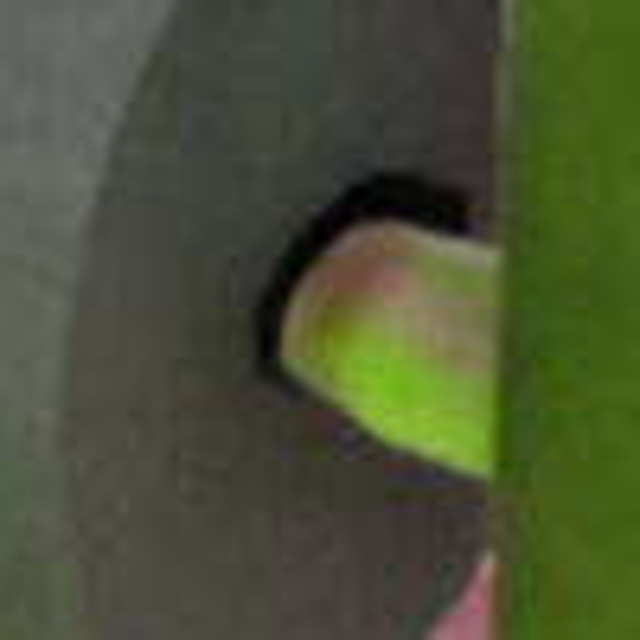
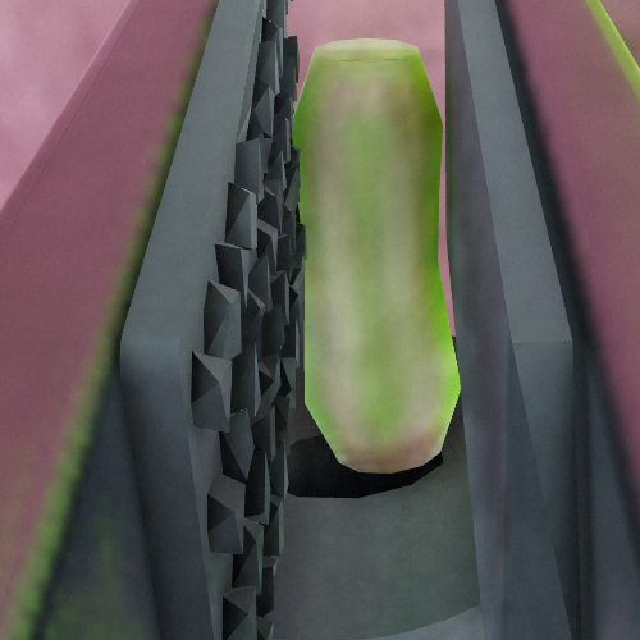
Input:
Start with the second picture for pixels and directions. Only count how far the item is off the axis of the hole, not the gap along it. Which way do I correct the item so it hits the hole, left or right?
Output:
left
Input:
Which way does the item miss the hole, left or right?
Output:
right
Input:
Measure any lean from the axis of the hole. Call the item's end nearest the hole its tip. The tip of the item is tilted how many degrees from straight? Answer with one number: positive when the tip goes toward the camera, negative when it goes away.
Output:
+6°
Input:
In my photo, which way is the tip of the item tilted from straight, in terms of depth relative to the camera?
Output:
Toward the camera
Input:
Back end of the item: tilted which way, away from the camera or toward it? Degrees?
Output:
Away from the camera, 6°
